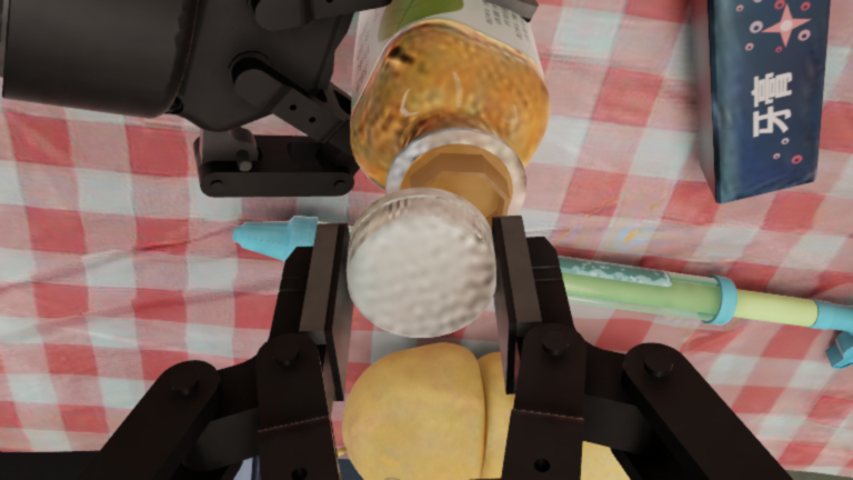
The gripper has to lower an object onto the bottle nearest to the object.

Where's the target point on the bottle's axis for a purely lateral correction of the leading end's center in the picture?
x=466, y=285
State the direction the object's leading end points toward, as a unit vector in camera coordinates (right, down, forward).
[-0.01, -0.56, 0.83]
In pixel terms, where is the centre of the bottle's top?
x=458, y=213
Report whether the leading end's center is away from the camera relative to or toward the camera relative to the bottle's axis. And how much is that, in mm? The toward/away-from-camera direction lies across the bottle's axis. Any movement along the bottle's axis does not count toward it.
12.9 mm toward
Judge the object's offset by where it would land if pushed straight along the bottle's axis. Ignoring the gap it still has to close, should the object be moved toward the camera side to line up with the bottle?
No
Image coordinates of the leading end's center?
x=421, y=249
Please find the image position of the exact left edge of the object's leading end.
x=349, y=254
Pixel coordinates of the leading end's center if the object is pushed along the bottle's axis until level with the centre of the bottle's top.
x=418, y=179
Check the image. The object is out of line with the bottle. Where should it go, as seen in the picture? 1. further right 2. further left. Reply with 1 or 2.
1
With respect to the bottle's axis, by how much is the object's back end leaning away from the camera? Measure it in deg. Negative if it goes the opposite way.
-5
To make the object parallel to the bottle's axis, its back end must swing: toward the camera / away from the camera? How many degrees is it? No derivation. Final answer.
5° away
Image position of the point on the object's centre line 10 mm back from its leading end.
x=421, y=274
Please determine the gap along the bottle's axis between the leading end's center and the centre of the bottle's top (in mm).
30.6
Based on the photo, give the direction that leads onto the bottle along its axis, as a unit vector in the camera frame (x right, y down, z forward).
[-0.03, -0.63, 0.78]
